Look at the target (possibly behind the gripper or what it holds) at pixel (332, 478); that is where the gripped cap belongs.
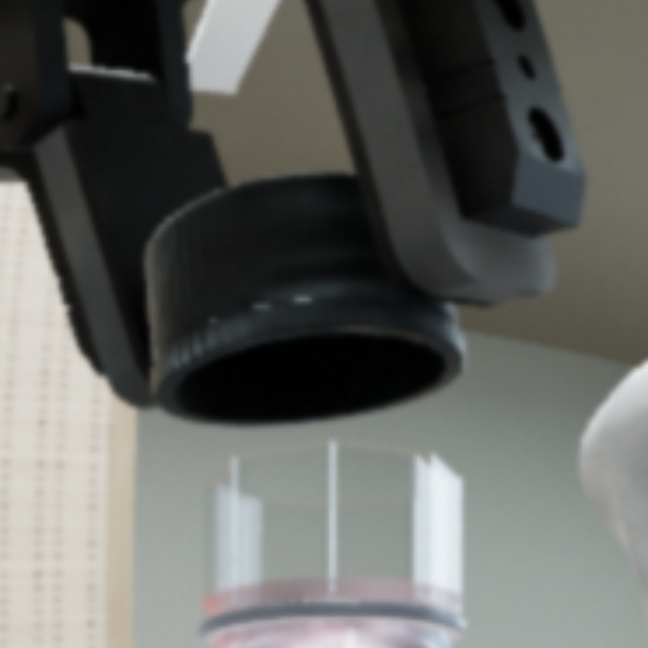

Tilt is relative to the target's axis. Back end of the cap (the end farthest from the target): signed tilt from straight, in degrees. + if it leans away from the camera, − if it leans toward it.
-2.7°
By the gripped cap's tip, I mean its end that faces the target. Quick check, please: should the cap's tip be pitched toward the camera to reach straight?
Yes
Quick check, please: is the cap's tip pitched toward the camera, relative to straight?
No
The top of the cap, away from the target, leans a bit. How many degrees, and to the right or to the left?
6.7° to the left
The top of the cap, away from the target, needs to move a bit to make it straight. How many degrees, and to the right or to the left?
6.7° to the right
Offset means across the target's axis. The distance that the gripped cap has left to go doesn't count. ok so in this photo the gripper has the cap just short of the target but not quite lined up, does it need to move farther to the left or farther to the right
farther to the right
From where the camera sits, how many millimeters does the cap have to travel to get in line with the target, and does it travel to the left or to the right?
2.4 mm, to the right
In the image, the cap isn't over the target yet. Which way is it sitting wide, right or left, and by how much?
Left, 2.4 mm
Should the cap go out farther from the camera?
Yes
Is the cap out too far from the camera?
No
